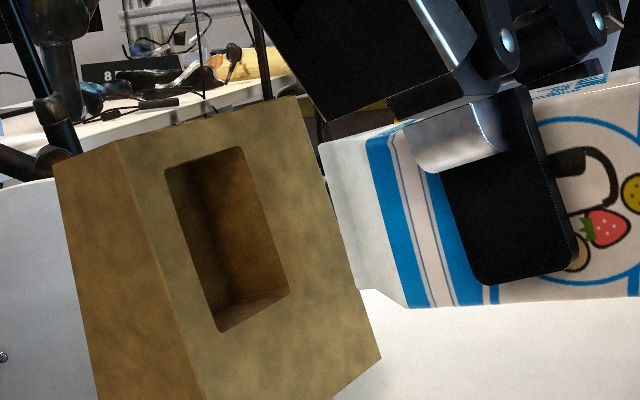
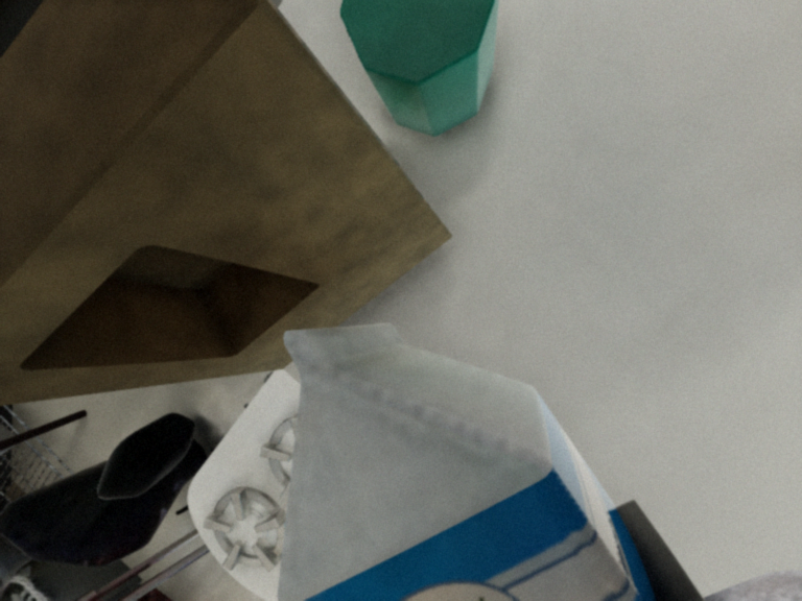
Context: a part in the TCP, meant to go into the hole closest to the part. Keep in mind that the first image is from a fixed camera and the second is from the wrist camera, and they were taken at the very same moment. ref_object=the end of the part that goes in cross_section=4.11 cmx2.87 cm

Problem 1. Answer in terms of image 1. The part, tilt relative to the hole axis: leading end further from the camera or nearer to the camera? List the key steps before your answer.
If it were straight, the part would be seen about 53° from end-on
It's seen about 52° from end-on
Its back end leans 53 - 52 = 1° nearer to the camera, so its leading end points further from the camera
Answer: further
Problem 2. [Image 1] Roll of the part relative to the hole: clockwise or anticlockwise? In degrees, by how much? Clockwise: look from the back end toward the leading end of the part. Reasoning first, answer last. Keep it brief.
Across its leading end, its midline runs from (316, 144) to (357, 290)
Matched to the hole, that would run from (317, 144) to (356, 290)
So it's rolled about 1° anticlockwise
Answer: 1° anticlockwise
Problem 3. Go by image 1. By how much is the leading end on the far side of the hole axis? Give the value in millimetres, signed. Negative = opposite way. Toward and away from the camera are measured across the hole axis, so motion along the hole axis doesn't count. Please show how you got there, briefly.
Image 1: leading end at (337, 218), hole at (230, 235)
Image 2: leading end at (350, 326), hole at (203, 318)
Let g be the gap along the axis, d the offset away from image 1's camera, and s the offset downward in image 1
s ≈ 2.3 mm
In image 1 it looks 28.8 mm out along the axis: 0.72 g + 0.69 d - 0.01 s = 28.8
In image 2 it looks 11.0 mm out along the axis: 0.89 g - 0.25 d + 0.38 s = 11.0
Solving: g = 17.9 mm, d = 23.1 mm
Answer: 23.1
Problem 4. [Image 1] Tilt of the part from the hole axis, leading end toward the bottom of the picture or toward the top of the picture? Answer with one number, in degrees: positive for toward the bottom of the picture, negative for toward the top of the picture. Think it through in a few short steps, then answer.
Leading end at (337, 218)
50 mm back along its center line: (506, 193)
If it were straight, that would be at (505, 177)
The difference has a component of 15.6 px toward the bottom of the picture
At about 4.32 px/mm, that's 15.6 / 4.32 = 3.6 mm
Its back end leans asin(3.6 / 50) = 4° that way, so its leading end points toward the top of the picture
Answer: -4
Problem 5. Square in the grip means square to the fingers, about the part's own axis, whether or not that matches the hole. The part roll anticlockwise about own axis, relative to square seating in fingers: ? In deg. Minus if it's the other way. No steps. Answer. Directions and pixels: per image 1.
1
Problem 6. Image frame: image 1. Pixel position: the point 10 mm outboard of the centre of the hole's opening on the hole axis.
(258, 228)
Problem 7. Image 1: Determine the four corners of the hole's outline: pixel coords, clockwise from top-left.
(160, 169), (241, 144), (291, 293), (218, 335)
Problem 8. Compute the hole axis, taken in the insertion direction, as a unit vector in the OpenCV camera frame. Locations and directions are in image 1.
[-0.77, 0.20, 0.61]
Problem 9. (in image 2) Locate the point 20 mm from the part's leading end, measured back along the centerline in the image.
(410, 425)
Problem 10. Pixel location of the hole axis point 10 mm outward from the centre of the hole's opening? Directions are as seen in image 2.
(225, 362)
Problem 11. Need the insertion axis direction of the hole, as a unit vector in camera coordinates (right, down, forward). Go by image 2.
[-0.54, -0.80, 0.27]
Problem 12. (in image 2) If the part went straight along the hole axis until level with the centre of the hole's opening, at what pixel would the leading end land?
(304, 251)
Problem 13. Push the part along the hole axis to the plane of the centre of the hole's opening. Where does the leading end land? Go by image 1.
(288, 230)
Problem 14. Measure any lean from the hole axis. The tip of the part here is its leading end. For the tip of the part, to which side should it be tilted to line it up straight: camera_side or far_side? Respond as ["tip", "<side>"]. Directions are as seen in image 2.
["tip", "far_side"]
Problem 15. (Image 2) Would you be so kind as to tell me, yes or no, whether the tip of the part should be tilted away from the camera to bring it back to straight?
Yes
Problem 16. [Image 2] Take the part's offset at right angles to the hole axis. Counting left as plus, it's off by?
-22.1 mm
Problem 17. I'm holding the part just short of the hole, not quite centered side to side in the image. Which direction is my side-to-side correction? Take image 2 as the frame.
Leftward.
